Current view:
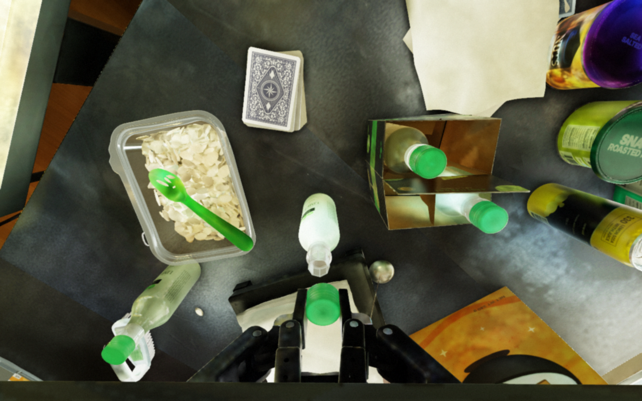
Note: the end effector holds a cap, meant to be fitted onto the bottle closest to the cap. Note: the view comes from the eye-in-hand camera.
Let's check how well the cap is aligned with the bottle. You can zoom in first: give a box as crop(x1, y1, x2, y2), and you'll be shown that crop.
crop(270, 230, 370, 330)
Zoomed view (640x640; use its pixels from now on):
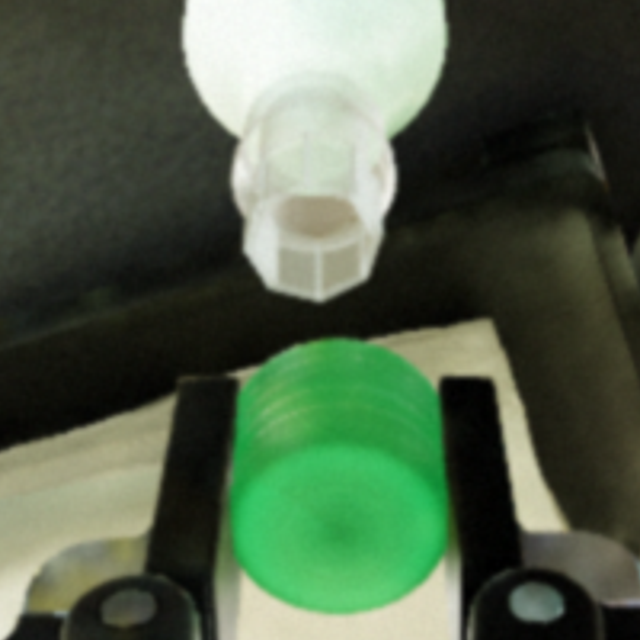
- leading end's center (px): (338, 420)
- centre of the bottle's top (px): (313, 242)
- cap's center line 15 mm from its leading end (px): (338, 511)
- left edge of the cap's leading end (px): (233, 420)
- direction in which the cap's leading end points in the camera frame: [0.01, -0.33, 0.95]
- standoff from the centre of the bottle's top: 45.7 mm
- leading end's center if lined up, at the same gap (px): (311, 458)
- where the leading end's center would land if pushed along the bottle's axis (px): (335, 209)

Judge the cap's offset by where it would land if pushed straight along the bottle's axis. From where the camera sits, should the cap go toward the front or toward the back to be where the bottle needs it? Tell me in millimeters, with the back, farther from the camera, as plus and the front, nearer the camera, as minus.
+5.5 mm

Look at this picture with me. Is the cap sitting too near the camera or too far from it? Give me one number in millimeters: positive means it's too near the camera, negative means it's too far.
+5.5 mm

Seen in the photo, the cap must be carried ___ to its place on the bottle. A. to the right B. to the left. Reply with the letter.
B

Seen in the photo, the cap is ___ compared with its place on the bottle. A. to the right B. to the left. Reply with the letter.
A

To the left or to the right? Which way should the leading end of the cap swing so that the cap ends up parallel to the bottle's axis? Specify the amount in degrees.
left, 1 deg

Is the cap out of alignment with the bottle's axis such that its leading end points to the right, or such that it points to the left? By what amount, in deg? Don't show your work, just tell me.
right, 1 deg
